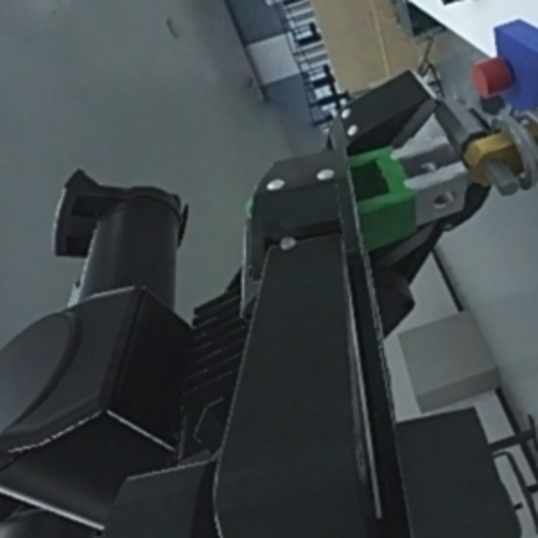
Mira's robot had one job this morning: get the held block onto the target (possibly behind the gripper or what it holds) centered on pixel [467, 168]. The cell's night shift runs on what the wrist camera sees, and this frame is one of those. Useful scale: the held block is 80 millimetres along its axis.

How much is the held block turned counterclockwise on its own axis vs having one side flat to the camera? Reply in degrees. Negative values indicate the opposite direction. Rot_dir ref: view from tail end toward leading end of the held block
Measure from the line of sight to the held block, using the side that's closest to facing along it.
31

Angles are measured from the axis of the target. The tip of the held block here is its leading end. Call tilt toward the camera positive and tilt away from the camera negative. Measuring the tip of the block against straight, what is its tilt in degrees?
-7°

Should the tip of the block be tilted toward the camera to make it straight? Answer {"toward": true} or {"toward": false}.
{"toward": true}

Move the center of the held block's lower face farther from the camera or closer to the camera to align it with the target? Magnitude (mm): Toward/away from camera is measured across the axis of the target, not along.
Unclear from this view: somewhere between 9.0 mm closer and 3.0 mm farther. I'd look again from closer, or from another side.

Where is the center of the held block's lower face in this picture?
(453, 171)

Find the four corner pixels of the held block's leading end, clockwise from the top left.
(443, 132), (469, 171), (463, 210), (441, 172)

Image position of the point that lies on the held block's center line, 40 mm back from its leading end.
(357, 204)

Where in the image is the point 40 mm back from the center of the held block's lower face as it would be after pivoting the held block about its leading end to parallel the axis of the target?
(357, 204)

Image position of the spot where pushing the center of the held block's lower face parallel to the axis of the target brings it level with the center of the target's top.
(465, 167)
